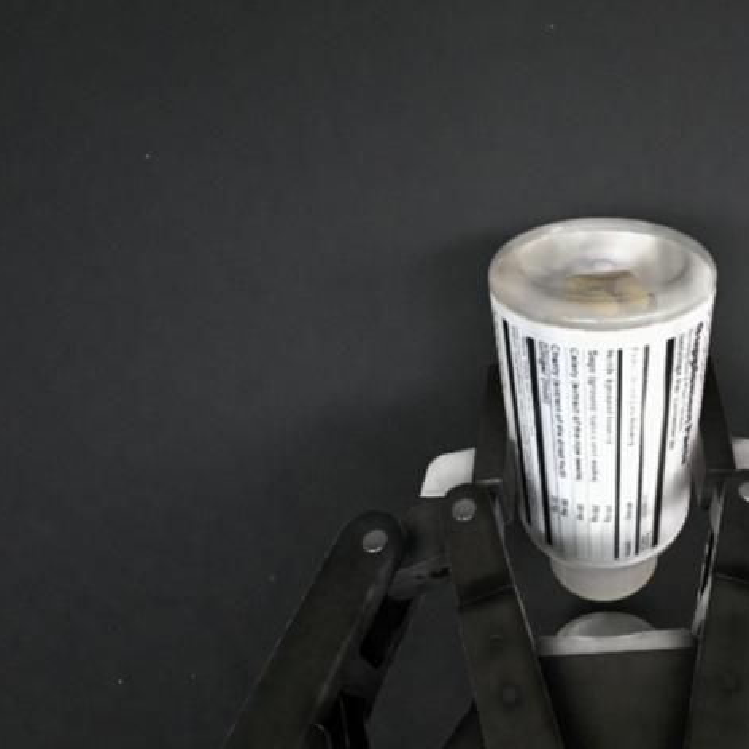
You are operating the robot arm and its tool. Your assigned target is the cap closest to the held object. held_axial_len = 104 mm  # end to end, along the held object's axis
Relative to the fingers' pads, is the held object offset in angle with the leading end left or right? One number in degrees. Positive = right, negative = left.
-1
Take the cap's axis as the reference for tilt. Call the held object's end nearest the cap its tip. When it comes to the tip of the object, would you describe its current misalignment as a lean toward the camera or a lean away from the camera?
Away
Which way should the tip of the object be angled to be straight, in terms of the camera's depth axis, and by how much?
Toward the camera, 21°
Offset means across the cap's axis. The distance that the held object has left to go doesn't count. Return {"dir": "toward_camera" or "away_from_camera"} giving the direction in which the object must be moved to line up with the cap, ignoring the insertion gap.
{"dir": "toward_camera"}
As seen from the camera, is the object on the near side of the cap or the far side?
far
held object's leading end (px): (603, 551)
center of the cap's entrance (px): (608, 651)
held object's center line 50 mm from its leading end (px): (603, 437)
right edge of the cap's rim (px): (661, 652)
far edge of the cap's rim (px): (608, 615)
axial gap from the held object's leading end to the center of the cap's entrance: 35.9 mm
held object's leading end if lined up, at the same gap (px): (608, 556)
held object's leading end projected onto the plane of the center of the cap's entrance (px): (603, 645)
